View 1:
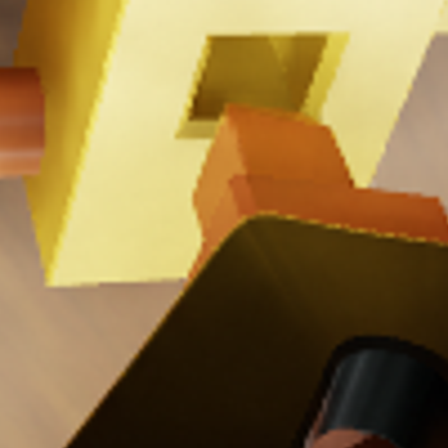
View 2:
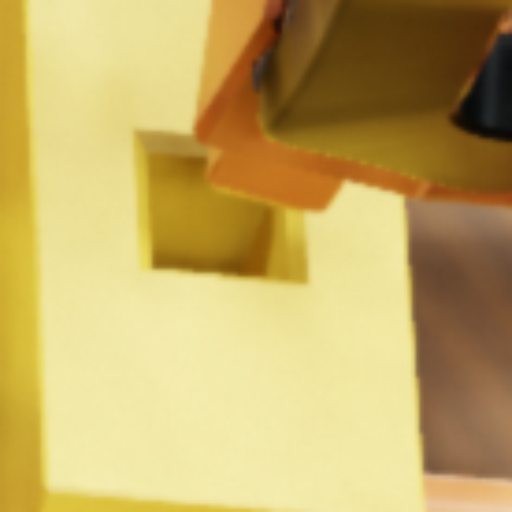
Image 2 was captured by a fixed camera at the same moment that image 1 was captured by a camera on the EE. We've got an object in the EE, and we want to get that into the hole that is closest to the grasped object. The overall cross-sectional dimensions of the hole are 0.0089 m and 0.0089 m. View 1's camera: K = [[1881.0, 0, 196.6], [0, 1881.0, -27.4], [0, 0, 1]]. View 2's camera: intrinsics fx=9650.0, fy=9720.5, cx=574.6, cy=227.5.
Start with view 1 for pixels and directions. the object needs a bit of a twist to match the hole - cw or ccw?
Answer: ccw
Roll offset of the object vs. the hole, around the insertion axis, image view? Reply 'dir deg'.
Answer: cw 7.8
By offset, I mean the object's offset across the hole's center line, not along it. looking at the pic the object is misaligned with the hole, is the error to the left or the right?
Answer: to the left
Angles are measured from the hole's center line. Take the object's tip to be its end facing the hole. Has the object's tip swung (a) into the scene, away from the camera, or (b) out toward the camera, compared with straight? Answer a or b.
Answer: a
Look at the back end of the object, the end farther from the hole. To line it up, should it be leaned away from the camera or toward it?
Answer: Away
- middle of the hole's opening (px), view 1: (261, 86)
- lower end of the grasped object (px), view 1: (251, 137)
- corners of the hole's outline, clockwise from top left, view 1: (213, 39), (341, 38), (306, 130), (183, 134)
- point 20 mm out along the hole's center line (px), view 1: (342, 312)
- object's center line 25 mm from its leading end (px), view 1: (349, 404)
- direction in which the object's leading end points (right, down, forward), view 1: [-0.21, -0.56, 0.80]
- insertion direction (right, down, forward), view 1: [-0.24, -0.68, 0.69]
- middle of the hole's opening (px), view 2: (220, 207)
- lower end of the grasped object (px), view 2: (260, 162)
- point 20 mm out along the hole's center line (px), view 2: (290, 21)
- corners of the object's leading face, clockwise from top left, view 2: (215, 101), (319, 127), (306, 223), (202, 197)
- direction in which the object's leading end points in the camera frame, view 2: [-0.31, 0.43, 0.85]
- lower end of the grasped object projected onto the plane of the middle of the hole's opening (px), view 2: (246, 199)
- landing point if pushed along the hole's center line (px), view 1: (236, 94)
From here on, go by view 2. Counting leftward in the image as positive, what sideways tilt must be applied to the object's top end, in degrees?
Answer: 6.0°
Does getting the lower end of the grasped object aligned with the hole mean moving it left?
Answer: yes
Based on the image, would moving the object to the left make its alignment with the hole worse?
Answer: No
